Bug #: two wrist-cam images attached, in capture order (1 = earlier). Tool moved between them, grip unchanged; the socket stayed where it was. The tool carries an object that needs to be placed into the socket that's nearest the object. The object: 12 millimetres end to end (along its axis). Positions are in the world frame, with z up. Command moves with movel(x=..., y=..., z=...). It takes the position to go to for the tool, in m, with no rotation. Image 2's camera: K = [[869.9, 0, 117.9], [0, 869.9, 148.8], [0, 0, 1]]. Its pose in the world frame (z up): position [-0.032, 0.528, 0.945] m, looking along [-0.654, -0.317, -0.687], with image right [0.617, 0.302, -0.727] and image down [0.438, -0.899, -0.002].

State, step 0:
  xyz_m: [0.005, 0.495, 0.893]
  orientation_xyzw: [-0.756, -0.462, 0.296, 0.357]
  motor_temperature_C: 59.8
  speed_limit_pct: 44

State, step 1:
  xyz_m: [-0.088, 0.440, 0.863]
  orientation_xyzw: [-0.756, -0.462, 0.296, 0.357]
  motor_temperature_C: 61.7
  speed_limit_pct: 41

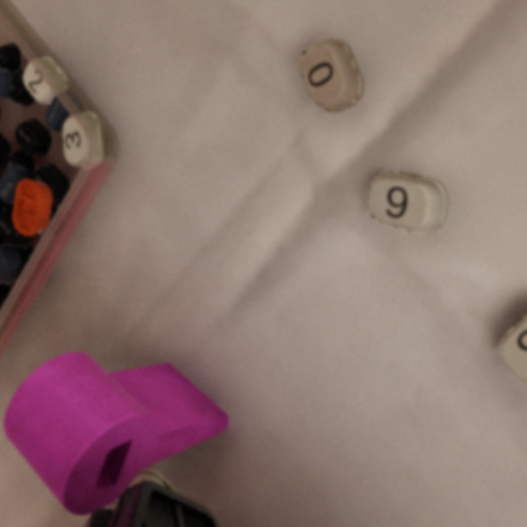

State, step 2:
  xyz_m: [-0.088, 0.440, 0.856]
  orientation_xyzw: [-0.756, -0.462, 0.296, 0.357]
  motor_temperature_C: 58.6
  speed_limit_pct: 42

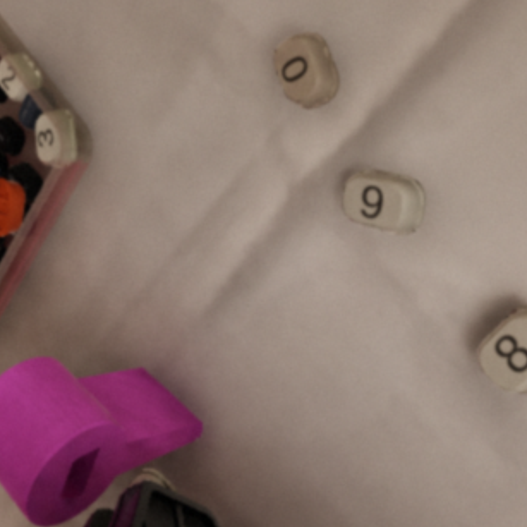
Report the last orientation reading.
[-0.756, -0.462, 0.296, 0.357]
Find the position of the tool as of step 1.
[-0.088, 0.440, 0.863]
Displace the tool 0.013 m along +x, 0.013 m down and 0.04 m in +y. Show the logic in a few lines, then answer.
Now at [-0.088, 0.440, 0.856]
Move by [0.013, 0.040, -0.013]
x: -0.088 + 0.013 = -0.075
y: 0.440 + 0.040 = 0.480
z: 0.856 - 0.013 = 0.843
Final answer: movel(x=-0.075, y=0.480, z=0.843)
